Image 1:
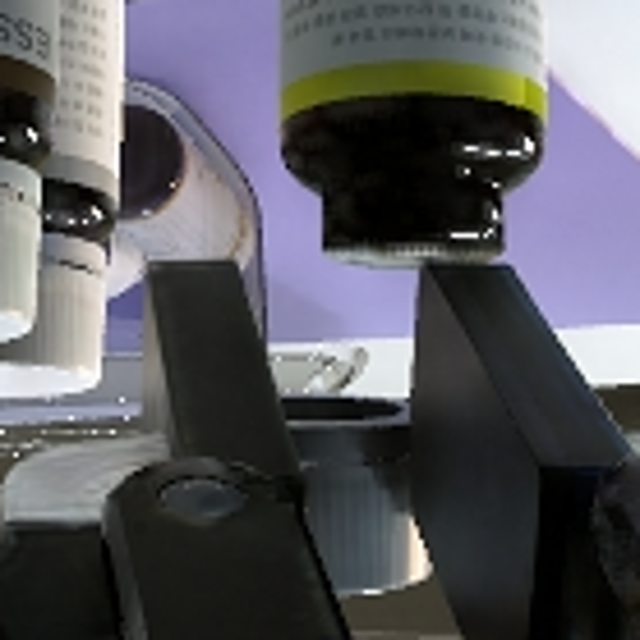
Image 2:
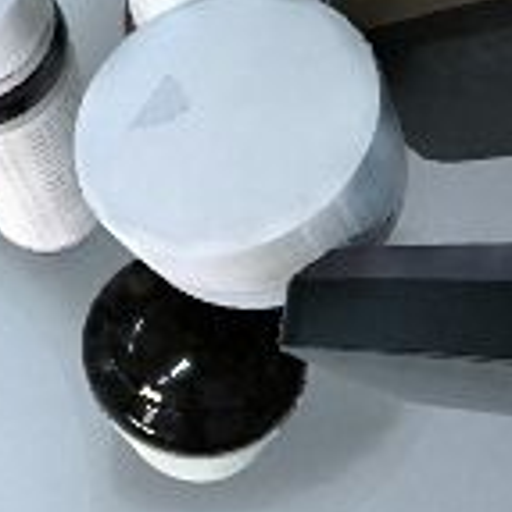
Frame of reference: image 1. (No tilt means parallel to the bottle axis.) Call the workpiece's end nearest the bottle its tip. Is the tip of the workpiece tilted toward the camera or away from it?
toward

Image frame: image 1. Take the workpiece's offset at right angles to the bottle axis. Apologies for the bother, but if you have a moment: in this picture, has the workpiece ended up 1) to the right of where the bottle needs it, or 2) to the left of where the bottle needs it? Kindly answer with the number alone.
2

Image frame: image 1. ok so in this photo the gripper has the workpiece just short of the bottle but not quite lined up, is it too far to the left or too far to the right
too far to the left

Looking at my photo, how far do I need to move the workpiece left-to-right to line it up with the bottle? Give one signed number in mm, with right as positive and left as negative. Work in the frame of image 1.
+9.1 mm

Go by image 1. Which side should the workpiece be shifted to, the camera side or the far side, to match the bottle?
The far side, 5.6 mm.

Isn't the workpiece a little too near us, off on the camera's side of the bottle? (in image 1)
Yes
